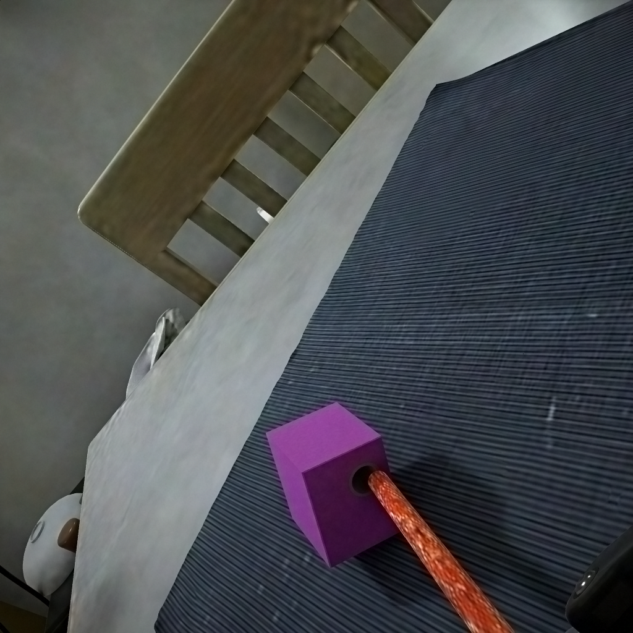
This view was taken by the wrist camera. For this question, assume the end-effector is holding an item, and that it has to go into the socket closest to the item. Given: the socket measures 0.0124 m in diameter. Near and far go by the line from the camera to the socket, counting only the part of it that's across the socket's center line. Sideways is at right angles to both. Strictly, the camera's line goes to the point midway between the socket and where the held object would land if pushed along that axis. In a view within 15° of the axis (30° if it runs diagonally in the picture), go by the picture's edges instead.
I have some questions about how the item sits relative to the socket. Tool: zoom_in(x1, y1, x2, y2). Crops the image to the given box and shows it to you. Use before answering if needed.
zoom_in(340, 440, 440, 540)
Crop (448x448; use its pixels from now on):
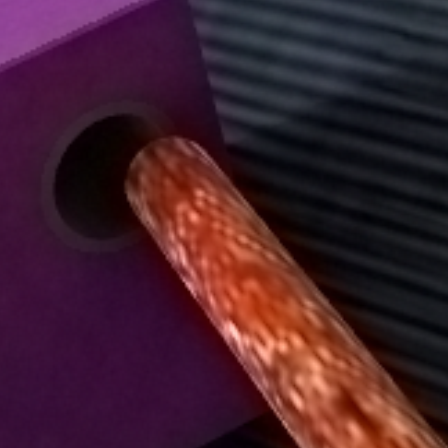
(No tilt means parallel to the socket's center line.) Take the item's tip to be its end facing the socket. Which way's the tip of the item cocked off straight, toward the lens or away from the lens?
Away
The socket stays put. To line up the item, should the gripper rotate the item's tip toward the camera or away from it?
Rotate the tip 14.9° toward the camera.
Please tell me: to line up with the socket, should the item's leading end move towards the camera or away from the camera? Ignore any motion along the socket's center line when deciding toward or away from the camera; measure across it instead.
towards
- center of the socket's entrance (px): [113, 177]
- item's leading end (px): [169, 180]
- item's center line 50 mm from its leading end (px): [332, 395]
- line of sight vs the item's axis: 23.6 deg
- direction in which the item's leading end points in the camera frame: [-0.16, -0.09, 0.98]
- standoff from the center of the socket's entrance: 1.8 mm
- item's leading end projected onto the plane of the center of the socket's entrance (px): [160, 172]
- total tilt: 15.6 deg
